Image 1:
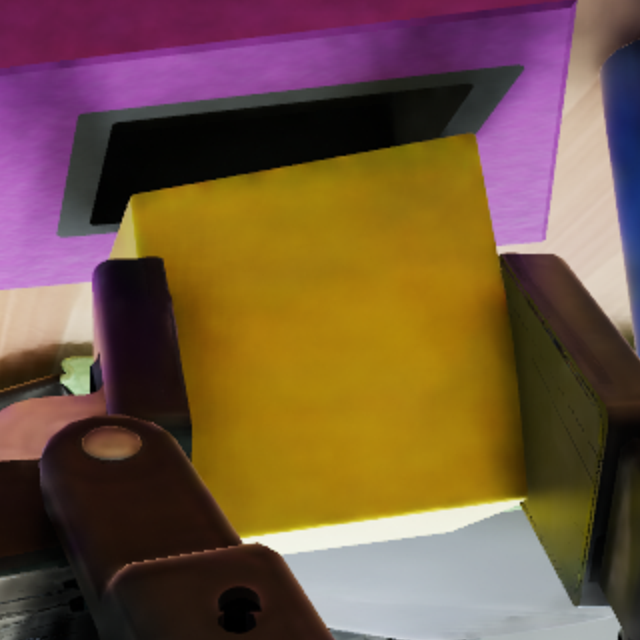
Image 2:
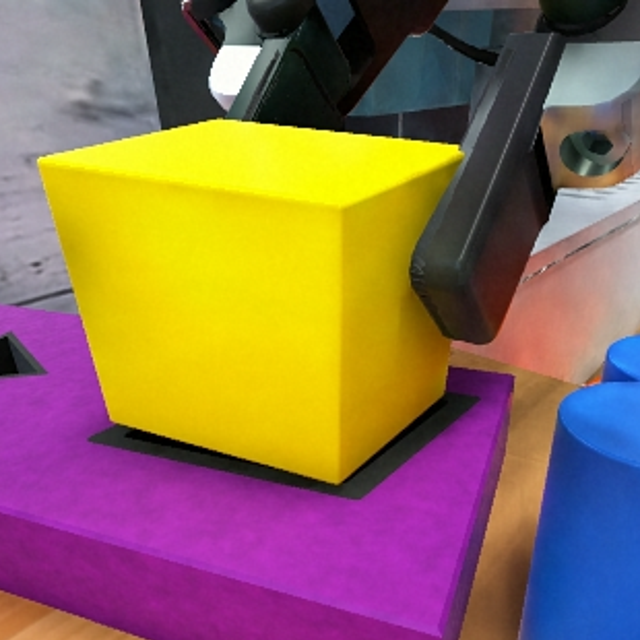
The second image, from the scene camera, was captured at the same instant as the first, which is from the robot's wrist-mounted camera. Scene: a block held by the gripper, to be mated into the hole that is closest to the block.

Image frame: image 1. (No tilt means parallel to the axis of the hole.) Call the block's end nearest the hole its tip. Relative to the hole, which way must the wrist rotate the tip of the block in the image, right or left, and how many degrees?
Right, 5.5 degrees
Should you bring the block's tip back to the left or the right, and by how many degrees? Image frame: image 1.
The right, 5.5°
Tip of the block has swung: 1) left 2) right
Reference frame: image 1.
1
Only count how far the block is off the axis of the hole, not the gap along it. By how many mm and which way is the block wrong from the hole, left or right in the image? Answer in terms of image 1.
1 mm right
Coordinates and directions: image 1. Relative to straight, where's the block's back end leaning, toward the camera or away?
It's leaning away from the camera.
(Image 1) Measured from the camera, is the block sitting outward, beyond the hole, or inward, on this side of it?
Outward
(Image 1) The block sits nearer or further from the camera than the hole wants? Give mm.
Further, 4 mm.
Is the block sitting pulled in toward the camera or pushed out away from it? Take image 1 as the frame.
Pushed out away from the camera, 4 mm.
